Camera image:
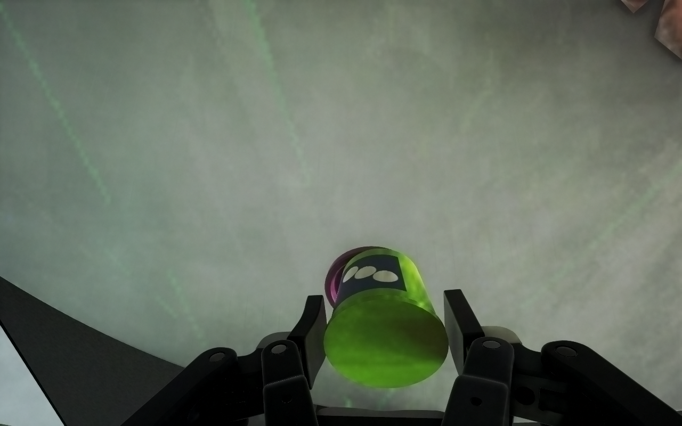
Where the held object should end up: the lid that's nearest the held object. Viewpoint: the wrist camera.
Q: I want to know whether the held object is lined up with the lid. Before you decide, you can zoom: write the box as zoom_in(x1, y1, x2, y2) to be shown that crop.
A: zoom_in(260, 160, 490, 390)
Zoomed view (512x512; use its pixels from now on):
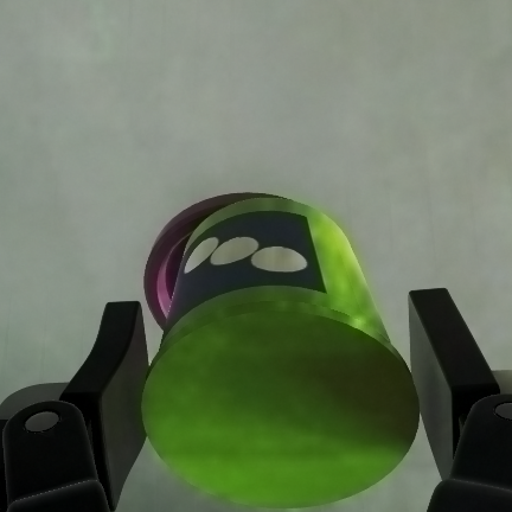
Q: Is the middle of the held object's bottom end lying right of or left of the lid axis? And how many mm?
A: right, 3.0 mm
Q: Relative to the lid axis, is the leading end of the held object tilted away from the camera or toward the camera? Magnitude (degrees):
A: away, 2°
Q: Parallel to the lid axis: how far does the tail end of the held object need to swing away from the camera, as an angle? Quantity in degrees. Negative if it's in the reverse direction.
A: 2
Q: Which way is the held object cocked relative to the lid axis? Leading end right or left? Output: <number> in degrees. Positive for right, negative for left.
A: -5
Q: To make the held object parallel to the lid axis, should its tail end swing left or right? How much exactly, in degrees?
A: left, 5°
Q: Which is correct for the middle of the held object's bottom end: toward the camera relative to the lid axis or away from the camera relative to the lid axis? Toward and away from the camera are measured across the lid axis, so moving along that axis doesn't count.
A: toward
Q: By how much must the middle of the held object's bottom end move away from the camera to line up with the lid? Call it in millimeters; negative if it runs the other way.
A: 11.5
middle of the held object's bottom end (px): (267, 263)
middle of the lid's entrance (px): (248, 294)
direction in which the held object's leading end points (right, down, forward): [0.09, -0.42, 0.90]
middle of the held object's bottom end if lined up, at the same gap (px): (247, 301)
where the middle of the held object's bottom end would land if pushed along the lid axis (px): (268, 257)
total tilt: 5°
